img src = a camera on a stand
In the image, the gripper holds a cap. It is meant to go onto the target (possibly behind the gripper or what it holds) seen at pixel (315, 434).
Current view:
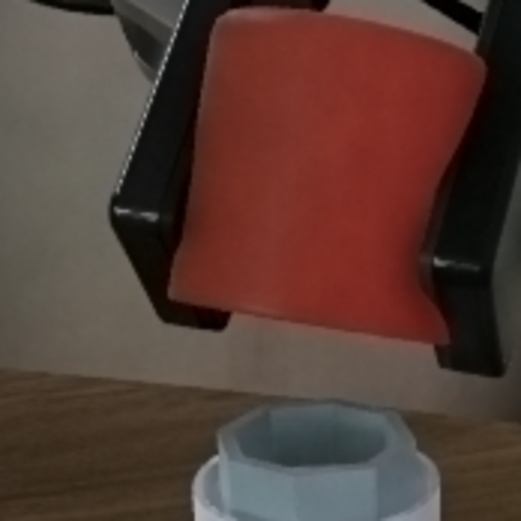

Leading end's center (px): (310, 322)
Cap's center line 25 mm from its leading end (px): (353, 55)
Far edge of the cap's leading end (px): (302, 318)
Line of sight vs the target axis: 67 deg
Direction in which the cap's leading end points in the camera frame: [-0.17, 0.98, 0.05]
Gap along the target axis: 10.4 mm
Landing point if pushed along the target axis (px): (313, 425)
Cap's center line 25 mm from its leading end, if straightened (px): (301, 51)
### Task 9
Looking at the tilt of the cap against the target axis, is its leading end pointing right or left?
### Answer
Left
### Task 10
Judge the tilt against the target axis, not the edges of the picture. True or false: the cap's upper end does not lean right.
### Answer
false
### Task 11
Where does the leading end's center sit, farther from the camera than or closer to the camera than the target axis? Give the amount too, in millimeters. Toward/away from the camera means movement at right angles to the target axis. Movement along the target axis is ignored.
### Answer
Farther, 2.4 mm
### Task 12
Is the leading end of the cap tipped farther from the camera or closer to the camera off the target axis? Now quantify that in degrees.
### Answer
Closer, 18 deg
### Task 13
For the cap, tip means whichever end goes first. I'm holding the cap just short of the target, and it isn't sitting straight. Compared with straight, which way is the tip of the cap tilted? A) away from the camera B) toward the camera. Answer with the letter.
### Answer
B
